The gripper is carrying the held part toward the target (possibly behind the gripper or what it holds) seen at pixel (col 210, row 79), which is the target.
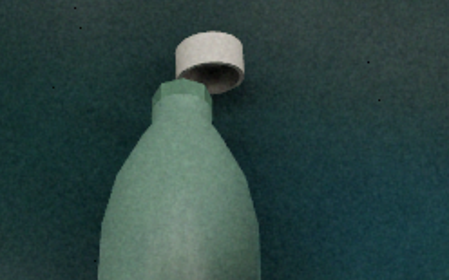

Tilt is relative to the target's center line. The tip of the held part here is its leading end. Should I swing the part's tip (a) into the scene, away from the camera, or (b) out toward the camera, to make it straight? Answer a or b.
b
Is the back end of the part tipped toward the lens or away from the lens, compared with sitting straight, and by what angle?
Toward the lens, 13.1°
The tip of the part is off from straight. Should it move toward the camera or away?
toward
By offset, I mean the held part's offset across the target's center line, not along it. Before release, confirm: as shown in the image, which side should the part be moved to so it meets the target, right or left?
Right
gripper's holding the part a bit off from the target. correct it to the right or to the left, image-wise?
to the right
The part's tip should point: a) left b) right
a
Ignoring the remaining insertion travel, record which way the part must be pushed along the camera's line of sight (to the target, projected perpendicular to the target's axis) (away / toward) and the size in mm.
Away, 16.0 mm
